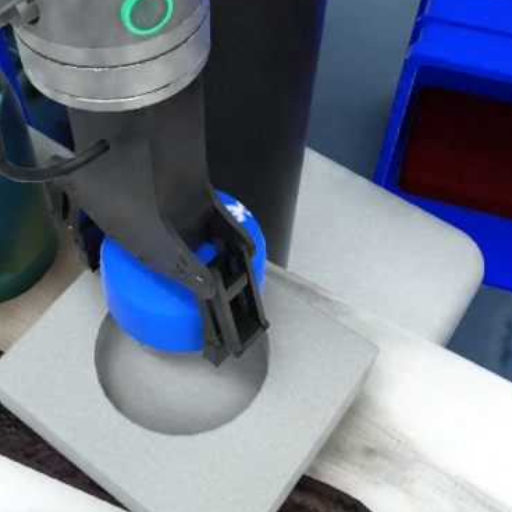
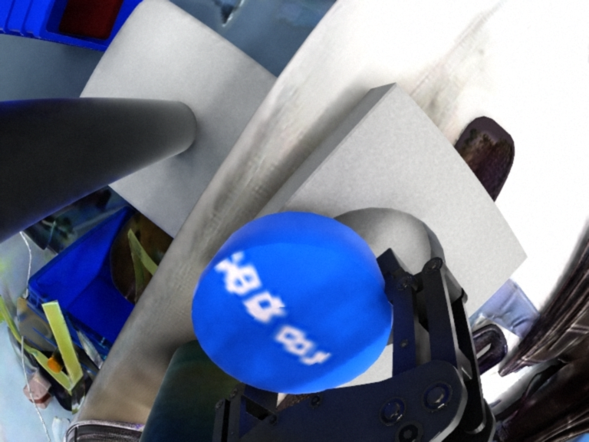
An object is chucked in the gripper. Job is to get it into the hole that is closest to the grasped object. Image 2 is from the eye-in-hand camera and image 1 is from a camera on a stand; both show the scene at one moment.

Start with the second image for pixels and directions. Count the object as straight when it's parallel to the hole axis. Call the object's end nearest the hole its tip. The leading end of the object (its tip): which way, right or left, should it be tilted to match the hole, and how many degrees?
Left, 4°

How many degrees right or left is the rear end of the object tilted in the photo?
4° left.

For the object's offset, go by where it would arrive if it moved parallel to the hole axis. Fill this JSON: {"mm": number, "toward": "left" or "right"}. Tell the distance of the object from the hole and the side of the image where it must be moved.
{"mm": 30.8, "toward": "right"}

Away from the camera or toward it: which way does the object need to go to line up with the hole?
away

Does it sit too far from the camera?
No.

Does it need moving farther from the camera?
Yes.
